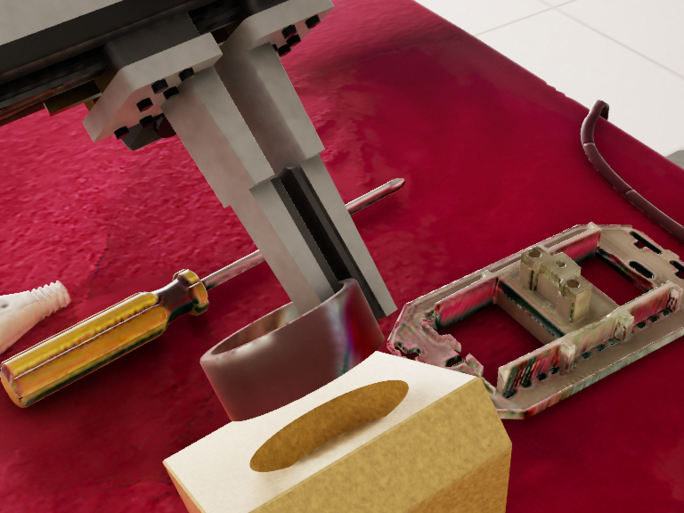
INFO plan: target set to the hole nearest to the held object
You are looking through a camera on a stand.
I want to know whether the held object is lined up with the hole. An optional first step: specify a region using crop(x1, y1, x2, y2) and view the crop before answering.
crop(200, 233, 480, 513)
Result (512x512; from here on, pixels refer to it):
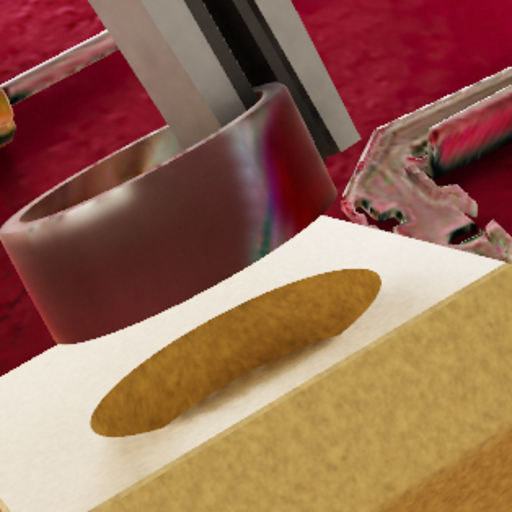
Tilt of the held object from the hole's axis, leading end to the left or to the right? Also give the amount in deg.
0.8 degrees right
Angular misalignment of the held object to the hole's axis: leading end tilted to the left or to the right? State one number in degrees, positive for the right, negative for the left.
+0.8
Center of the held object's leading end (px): [196, 263]
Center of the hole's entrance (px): [235, 349]
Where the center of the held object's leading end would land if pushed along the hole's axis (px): [240, 352]
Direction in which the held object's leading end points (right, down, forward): [0.45, 0.89, 0.09]
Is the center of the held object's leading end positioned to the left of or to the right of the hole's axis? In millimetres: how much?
0.5 mm right
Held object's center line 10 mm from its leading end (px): [163, 200]
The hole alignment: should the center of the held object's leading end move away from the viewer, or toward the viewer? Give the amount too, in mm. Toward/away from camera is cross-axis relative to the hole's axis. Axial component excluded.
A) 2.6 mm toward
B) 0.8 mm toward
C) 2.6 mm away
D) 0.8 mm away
C
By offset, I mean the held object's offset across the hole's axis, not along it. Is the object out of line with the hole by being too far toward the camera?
Yes
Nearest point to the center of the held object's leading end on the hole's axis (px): [191, 261]
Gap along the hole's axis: 14.3 mm
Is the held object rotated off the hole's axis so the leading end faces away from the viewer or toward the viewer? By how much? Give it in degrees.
2.7 degrees toward
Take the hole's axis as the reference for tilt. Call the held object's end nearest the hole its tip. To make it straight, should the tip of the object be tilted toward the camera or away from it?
The tip should be tilted 2.7° away from the camera.
